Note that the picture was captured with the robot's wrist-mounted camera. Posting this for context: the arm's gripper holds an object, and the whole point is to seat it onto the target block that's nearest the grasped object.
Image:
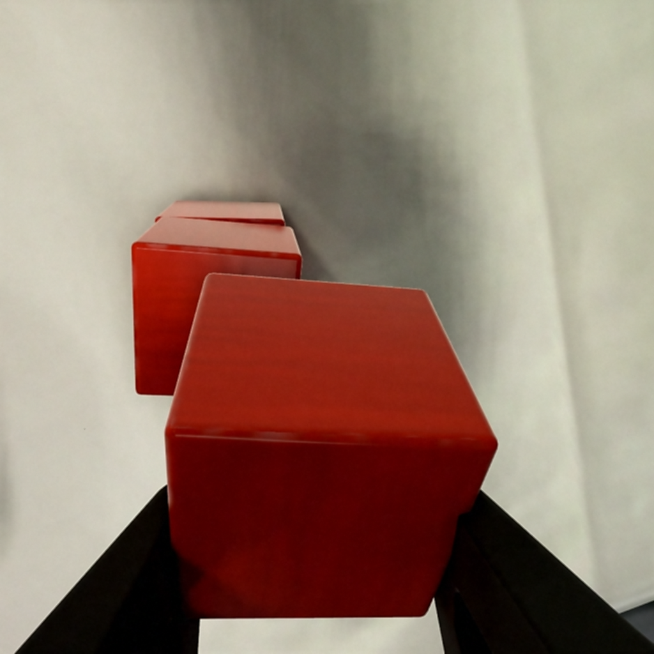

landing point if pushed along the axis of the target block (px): (297, 317)
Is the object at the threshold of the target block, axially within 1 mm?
no
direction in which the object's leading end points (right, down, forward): [-0.07, -0.55, 0.83]
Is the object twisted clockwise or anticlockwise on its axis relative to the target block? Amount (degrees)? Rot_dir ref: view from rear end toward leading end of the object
0°
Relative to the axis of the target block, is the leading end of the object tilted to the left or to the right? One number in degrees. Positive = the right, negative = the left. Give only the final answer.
2
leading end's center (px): (307, 367)
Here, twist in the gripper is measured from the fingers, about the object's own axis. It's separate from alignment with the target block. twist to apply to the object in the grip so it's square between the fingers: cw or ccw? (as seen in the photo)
ccw
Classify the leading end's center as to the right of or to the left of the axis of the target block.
right
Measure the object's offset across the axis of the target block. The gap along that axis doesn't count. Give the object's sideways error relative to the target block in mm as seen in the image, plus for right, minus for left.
+15.8 mm
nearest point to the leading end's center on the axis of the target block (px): (205, 381)
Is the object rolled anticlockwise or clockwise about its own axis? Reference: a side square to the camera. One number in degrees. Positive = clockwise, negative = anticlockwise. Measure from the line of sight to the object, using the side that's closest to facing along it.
9
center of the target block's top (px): (216, 328)
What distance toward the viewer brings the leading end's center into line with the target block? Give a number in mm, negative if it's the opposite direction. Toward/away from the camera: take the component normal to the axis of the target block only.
-2.3
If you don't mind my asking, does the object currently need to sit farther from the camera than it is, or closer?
farther
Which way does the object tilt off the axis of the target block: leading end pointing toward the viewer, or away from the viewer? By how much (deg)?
toward, 12°
